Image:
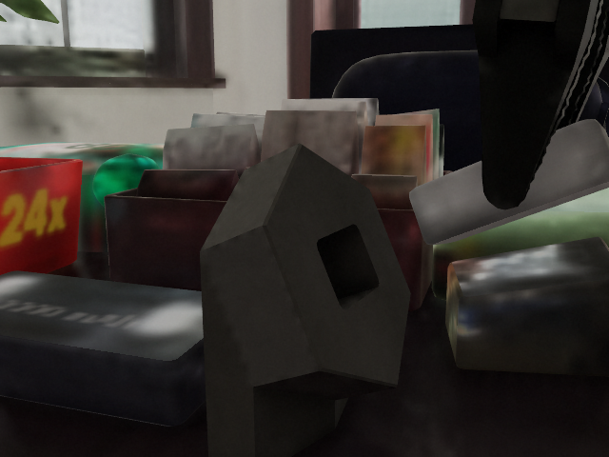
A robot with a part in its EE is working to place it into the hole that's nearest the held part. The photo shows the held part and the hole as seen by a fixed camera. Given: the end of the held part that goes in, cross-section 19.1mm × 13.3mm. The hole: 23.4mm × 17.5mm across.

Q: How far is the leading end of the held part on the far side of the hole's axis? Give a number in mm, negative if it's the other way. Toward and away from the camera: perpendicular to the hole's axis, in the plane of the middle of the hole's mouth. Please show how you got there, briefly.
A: Leading end at [426, 219], hole at [349, 264]
Gap along the axis ≈ 20.3 mm
Pushed straight in, it lands at [354, 245]
Its miss has a component of 10.5 px farther from the camera
Scale that way ≈ 1.88 px/mm
Offset = 10.5 / 1.88 = 5.6 mm
Answer: 5.6
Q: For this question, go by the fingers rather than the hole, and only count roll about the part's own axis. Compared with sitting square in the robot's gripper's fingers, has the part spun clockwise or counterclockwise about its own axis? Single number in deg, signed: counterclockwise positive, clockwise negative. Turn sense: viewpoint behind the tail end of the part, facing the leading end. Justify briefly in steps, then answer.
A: Across its leading end, its midline runs from [417, 192] to [435, 245]
Square in the fingers, that would run from [415, 192] to [436, 245]
So it's rolled about 8° clockwise
Answer: -8
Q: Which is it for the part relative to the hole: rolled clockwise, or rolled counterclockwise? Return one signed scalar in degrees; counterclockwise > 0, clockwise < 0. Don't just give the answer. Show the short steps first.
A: Across its leading end, its midline runs from [417, 192] to [435, 245]
Matched to the hole, that would run from [415, 193] to [436, 245]
So it's rolled about 10° clockwise
Answer: -10
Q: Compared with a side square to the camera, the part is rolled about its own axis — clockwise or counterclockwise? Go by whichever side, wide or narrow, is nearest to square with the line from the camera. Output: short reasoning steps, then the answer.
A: Across its leading end, its midline runs from [417, 192] to [435, 245]
Square to the camera, that would run from [415, 192] to [436, 245]
So it's rolled about 7° clockwise
Answer: clockwise
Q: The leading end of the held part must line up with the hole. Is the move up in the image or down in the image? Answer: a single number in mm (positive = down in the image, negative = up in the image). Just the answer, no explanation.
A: 4.3
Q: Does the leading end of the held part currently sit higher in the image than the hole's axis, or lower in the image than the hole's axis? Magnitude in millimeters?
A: 4.3 mm higher
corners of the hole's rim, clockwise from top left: [314, 241], [356, 222], [380, 285], [342, 312]
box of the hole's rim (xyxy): [314, 222, 380, 312]
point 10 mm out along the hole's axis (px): [385, 252]
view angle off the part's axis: 70°
